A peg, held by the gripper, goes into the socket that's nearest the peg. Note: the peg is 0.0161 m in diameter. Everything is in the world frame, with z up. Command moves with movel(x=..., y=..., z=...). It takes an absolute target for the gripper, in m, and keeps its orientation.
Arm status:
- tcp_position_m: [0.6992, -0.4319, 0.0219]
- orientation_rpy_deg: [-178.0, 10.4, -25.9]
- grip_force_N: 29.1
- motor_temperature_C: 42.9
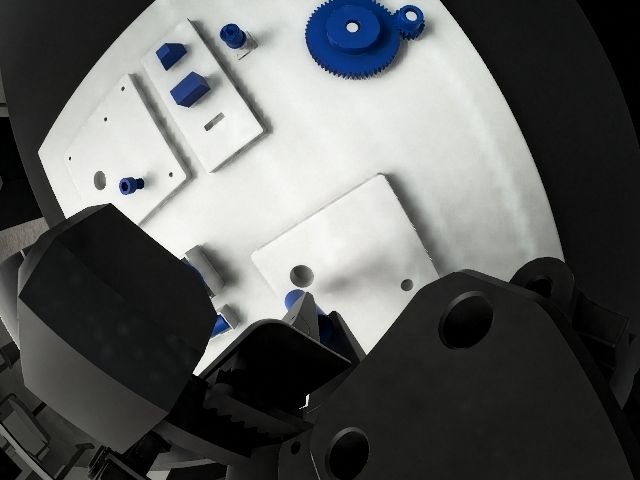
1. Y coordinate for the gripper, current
-0.4319 m
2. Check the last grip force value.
29.1 N
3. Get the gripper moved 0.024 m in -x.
movel(x=0.6752, y=-0.4319, z=0.0219)
